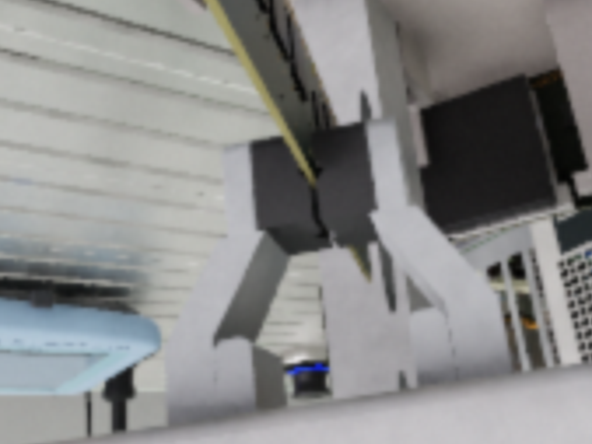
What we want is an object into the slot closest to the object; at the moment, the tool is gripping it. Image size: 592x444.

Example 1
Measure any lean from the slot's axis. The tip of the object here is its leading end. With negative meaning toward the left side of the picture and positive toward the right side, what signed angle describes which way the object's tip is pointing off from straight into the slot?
-16°
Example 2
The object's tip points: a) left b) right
a
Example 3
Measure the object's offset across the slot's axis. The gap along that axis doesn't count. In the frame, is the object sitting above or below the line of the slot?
Below
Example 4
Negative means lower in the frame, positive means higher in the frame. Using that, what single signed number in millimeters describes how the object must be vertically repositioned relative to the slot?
+3.9 mm
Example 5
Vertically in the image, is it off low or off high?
Low
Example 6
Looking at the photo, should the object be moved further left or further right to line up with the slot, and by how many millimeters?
Further left, 13.4 mm
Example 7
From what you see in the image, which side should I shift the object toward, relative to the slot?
The left
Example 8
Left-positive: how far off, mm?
-13.4 mm
